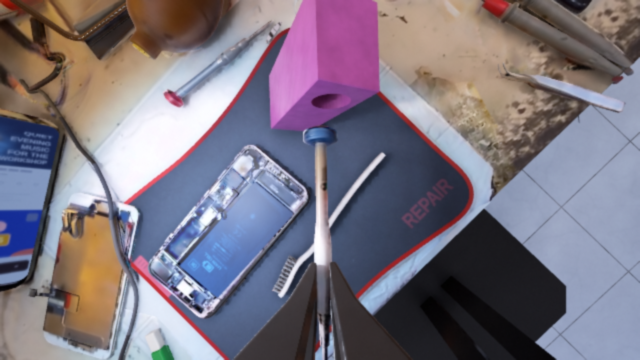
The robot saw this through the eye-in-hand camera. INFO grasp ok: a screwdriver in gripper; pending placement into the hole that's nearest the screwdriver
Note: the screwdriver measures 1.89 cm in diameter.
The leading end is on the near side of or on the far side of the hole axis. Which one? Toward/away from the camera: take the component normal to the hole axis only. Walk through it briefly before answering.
Leading end at [320, 129], hole at [330, 102]
Gap along the axis ≈ 16.2 mm
Pushed straight in, it lands at [319, 99]
Its miss has a component of 2.8 px to the near side
Scale that way ≈ 0.69 px/mm
Offset = 2.8 / 0.69 = 4.1 mm
Final answer: near side

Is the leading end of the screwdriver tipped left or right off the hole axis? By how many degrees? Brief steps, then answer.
Leading end at [320, 129]
50 mm back along its center line: [321, 222]
If it were straight, that would be at [323, 220]
The difference has a component of 1.2 px left
At about 1.87 px/mm, that's 1.2 / 1.87 = 0.6 mm
Its tail end leans asin(0.6 / 50) = 1° that way, so its leading end points right
Final answer: right, 1°

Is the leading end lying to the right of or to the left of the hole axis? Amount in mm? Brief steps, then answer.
Leading end at [320, 129], hole at [330, 102]
Gap along the axis ≈ 16.2 mm
Pushed straight in, it lands at [319, 99]
Its miss has a component of 11.5 px left
Scale that way ≈ 1.8 px/mm
Offset = 11.5 / 1.8 = 6.4 mm
Final answer: left, 6.4 mm

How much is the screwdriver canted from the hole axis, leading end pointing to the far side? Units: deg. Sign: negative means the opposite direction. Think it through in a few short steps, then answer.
If it were straight, the screwdriver would be seen about 77° from end-on
It's seen about 69° from end-on
Its tail end leans 77 - 69 = 8° to the near side, so its leading end points to the far side
Final answer: 8

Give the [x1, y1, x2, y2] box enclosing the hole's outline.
[311, 93, 350, 108]

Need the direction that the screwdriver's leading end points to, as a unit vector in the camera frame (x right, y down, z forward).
[-0.01, -0.99, 0.11]

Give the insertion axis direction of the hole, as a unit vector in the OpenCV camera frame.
[-0.03, -1.00, -0.02]
